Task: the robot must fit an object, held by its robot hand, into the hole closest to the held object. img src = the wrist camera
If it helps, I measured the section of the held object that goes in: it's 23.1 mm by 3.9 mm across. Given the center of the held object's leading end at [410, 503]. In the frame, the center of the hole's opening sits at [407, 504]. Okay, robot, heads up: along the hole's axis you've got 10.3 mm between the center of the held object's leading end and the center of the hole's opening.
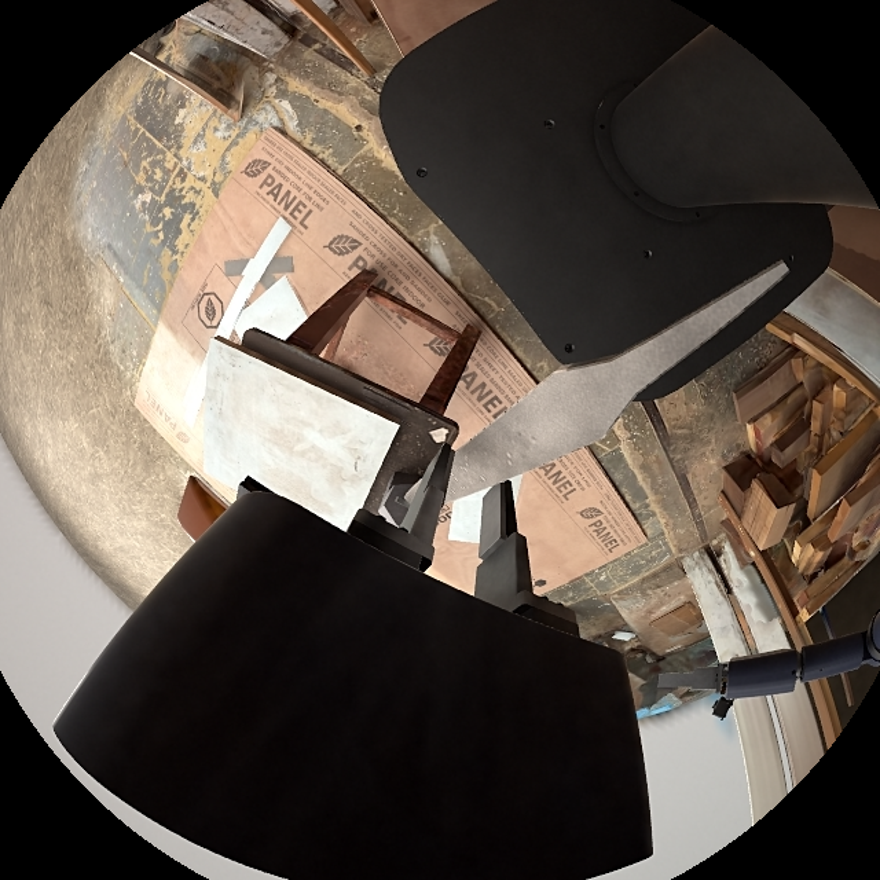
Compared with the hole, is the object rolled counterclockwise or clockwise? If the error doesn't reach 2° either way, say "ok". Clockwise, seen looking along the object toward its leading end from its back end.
clockwise

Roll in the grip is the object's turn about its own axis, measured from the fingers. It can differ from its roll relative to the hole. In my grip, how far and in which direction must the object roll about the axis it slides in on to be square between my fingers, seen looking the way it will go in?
24° counterclockwise

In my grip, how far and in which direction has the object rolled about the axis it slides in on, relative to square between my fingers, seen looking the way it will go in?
24° clockwise

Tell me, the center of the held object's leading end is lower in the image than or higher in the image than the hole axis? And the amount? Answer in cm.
0.1 cm lower

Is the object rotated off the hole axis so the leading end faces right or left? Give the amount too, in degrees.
0°

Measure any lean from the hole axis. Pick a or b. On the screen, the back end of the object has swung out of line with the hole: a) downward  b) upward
a

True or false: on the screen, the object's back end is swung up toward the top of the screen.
False
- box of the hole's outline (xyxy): [396, 497, 418, 512]
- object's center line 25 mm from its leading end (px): [415, 500]
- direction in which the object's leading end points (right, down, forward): [-0.29, 0.30, 0.91]
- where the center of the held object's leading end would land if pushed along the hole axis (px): [408, 505]
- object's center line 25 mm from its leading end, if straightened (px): [415, 499]
